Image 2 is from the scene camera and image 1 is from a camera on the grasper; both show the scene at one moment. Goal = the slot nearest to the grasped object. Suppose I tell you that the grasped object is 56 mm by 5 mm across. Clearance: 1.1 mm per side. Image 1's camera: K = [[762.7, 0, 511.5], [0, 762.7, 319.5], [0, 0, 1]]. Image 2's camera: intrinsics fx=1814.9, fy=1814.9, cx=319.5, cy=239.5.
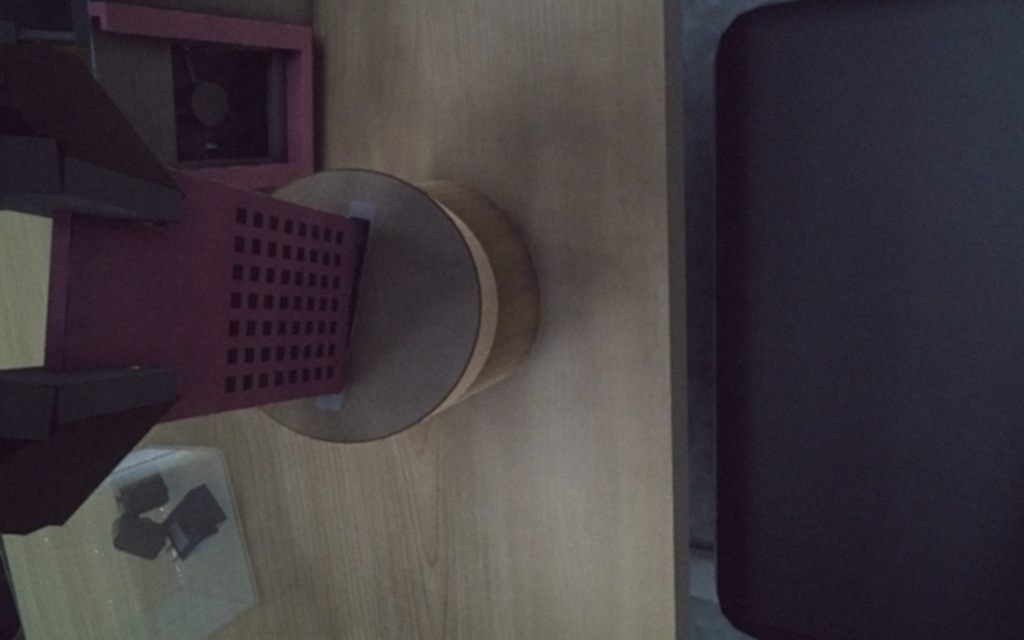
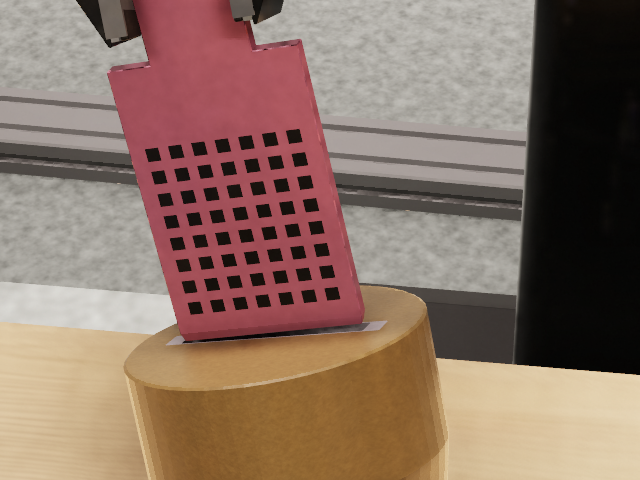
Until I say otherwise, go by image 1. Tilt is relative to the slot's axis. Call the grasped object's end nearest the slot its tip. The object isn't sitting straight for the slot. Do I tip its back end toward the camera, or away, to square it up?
Toward
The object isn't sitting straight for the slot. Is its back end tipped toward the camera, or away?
Away
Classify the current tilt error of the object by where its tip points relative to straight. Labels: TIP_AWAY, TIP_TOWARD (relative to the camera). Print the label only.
TIP_TOWARD
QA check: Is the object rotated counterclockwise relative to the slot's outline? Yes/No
Yes
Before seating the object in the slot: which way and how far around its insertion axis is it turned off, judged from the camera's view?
counterclockwise 6°
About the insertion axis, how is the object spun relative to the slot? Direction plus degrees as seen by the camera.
CCW 6°
